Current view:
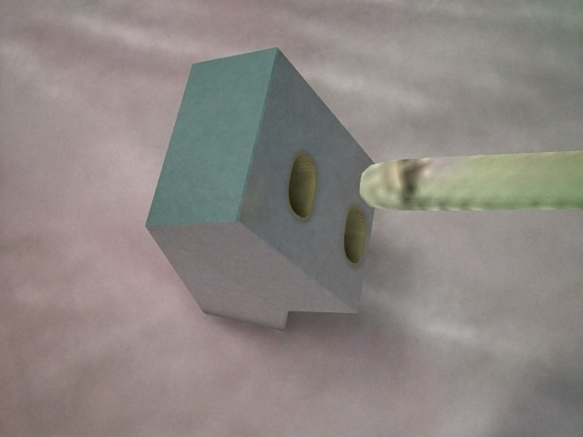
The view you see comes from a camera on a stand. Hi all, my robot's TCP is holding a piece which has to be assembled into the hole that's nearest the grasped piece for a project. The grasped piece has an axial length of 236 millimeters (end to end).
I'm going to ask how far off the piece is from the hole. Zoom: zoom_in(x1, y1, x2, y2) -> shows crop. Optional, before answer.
zoom_in(240, 30, 560, 350)
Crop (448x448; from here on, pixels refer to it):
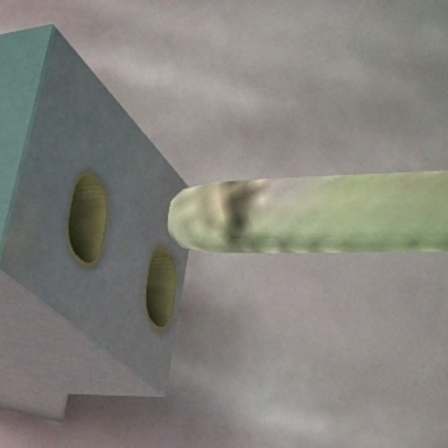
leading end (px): [173, 218]
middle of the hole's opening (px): [87, 219]
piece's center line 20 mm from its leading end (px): [268, 216]
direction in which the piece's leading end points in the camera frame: [-0.89, 0.01, 0.45]
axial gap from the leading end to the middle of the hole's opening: 21.3 mm
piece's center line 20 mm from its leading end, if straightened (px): [265, 212]
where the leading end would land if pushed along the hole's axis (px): [85, 224]
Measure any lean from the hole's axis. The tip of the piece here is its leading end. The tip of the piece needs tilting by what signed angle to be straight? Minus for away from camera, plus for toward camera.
-5°
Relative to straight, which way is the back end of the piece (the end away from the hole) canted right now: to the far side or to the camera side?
Far side
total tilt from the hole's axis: 5°
